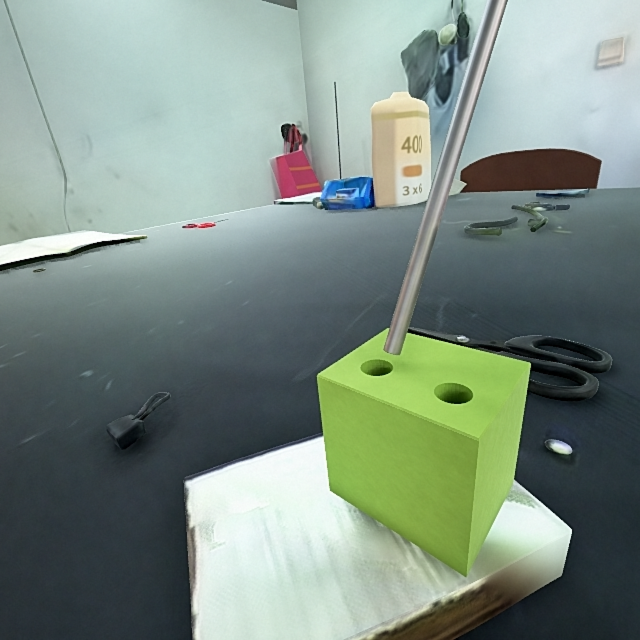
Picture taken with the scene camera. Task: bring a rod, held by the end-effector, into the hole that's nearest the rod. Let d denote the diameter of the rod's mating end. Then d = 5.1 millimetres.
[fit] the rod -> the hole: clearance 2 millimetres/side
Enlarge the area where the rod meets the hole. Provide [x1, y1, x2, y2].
[320, 250, 470, 400]
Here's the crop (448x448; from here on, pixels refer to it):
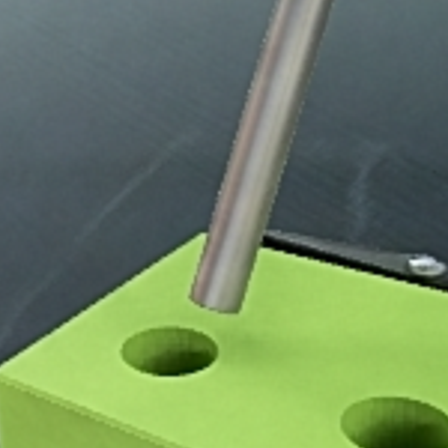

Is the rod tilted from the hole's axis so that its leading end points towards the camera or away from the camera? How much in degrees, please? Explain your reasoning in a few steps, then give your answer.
If it were straight, the rod would be seen about 62° from end-on
It's seen about 79° from end-on
Its upper end leans 79 - 62 = 17° away from the camera, so its leading end points towards the camera
Answer: 17° towards

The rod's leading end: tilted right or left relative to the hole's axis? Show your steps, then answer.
Leading end at [213, 305]
20 mm back along its center line: [275, 102]
If it were straight, that would be at [209, 105]
The difference has a component of 69.0 px right
At about 11.33 px/mm, that's 69.0 / 11.33 = 6.1 mm
Its upper end leans asin(6.1 / 20) = 18° that way, so its leading end points left
Answer: left

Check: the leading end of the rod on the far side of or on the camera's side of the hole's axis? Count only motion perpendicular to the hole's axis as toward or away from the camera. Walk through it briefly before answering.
Leading end at [213, 305], hole at [169, 350]
Gap along the axis ≈ 3.0 mm
Pushed straight in, it lands at [214, 333]
Its miss has a component of 16.6 px away from the camera
Scale that way ≈ 5.3 px/mm
Offset = 16.6 / 5.3 = 3.1 mm
Answer: far side
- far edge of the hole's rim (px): [169, 326]
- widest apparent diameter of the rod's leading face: 54 px
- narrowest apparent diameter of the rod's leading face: 10 px
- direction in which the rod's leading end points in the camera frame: [-0.25, 0.95, 0.16]
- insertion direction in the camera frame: [0.09, 0.92, 0.39]
